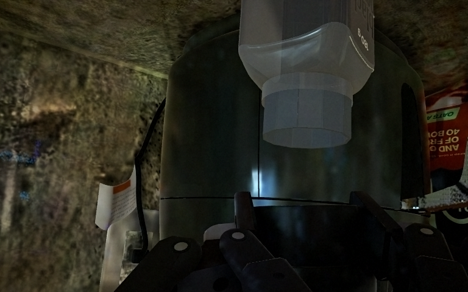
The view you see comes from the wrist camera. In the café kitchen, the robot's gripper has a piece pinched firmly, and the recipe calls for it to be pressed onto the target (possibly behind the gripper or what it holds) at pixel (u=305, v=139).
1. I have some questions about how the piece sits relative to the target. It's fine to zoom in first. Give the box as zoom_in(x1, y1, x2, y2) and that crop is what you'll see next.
zoom_in(180, 52, 420, 292)
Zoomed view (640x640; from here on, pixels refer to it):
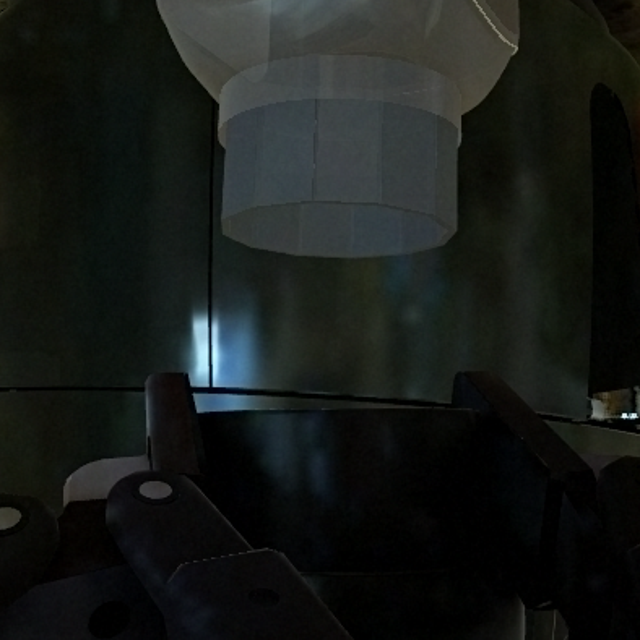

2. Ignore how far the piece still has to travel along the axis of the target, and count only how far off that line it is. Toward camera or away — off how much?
8 mm toward the camera.

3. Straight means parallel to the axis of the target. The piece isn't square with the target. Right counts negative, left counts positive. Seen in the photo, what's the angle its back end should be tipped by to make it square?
5°

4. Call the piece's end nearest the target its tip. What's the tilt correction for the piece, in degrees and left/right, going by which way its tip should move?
5° right

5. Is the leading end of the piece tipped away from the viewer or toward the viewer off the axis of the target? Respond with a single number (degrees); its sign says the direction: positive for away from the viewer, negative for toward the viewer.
-1
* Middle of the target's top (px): (334, 232)
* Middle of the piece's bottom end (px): (329, 411)
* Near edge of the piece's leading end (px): (330, 404)
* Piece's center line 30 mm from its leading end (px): (340, 606)
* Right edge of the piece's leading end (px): (479, 408)
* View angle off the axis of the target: 76 degrees
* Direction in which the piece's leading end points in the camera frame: [-0.02, -0.98, 0.21]
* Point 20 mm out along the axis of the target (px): (330, 344)
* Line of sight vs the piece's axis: 88 degrees

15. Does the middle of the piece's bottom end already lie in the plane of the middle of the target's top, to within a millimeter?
No
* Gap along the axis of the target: 32 mm
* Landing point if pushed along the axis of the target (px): (335, 221)
